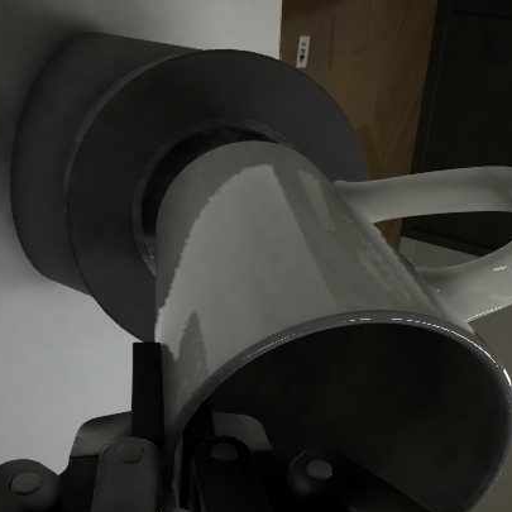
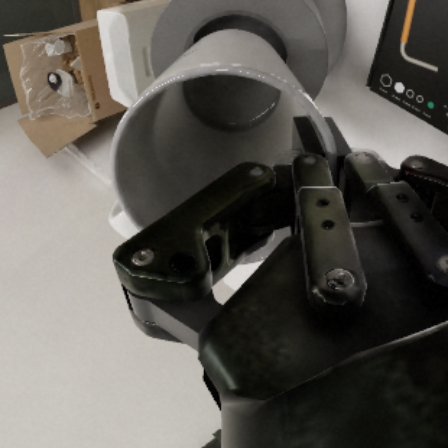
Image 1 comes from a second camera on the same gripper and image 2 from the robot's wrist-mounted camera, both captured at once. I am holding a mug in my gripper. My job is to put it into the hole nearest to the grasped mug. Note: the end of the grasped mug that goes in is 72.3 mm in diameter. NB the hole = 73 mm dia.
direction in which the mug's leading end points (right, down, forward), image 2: [-0.02, -0.41, 0.91]
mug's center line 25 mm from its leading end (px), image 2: x=231, y=93
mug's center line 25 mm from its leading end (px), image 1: x=260, y=259
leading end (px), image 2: x=232, y=81
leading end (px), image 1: x=248, y=229
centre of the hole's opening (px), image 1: x=228, y=215
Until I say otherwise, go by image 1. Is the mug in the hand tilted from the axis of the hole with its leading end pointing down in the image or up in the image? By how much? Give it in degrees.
13 degrees up
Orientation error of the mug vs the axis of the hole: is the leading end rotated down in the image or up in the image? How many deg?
13 degrees up
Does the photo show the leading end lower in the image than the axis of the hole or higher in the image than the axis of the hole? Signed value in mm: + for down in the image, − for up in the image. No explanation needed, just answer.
-0.1
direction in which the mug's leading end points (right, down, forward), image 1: [-0.19, -0.52, 0.83]
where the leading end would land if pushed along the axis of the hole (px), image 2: x=236, y=62
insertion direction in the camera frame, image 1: [-0.30, -0.31, 0.90]
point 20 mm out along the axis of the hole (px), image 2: x=234, y=75
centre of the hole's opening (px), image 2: x=237, y=62
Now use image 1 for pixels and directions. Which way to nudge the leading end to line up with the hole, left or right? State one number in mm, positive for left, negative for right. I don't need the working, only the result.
0.7
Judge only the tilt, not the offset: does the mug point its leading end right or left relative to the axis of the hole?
right
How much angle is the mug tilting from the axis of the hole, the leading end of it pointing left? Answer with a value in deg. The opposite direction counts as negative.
-6
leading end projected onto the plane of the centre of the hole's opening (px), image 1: x=230, y=215
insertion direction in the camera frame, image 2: [0.06, -0.61, 0.79]
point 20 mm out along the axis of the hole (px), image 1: x=240, y=225
